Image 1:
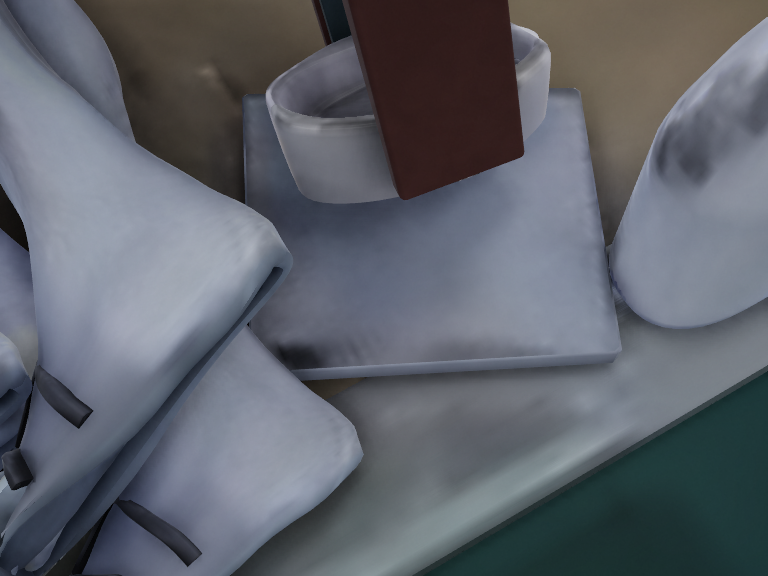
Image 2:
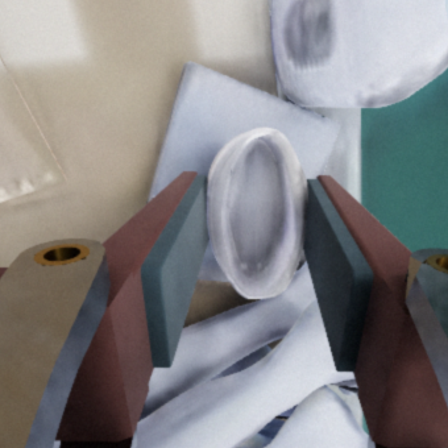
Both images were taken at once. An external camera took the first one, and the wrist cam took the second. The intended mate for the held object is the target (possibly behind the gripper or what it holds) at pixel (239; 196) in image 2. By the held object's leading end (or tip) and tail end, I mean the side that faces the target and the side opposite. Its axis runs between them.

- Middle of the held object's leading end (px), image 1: [416, 134]
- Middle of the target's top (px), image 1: [417, 213]
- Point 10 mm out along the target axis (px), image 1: [416, 186]
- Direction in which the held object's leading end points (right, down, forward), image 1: [0.13, 0.58, 0.80]
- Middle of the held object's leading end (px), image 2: [250, 207]
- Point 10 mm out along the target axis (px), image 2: [249, 203]
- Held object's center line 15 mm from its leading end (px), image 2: [259, 221]
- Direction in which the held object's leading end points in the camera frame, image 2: [-0.18, -0.43, 0.88]
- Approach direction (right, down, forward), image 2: [-0.37, -0.39, 0.84]
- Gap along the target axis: 21 mm
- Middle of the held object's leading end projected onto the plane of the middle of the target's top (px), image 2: [229, 193]
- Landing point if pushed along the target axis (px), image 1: [417, 195]
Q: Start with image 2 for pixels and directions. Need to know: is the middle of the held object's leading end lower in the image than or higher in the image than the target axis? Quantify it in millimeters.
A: Higher, 2 mm
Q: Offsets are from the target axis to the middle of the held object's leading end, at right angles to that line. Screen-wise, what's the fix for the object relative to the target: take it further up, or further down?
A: Take it further down on the screen.
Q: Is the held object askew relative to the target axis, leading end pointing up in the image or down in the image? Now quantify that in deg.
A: Up, 1°
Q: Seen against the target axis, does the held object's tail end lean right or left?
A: Left
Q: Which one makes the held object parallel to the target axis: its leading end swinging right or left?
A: Left
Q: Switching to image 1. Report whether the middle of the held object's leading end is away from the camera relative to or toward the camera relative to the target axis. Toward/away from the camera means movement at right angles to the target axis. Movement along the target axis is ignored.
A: Away
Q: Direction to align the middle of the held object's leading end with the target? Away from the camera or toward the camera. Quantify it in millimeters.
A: Toward, 4 mm
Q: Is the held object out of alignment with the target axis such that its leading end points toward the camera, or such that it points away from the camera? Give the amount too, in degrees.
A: Toward, 11°
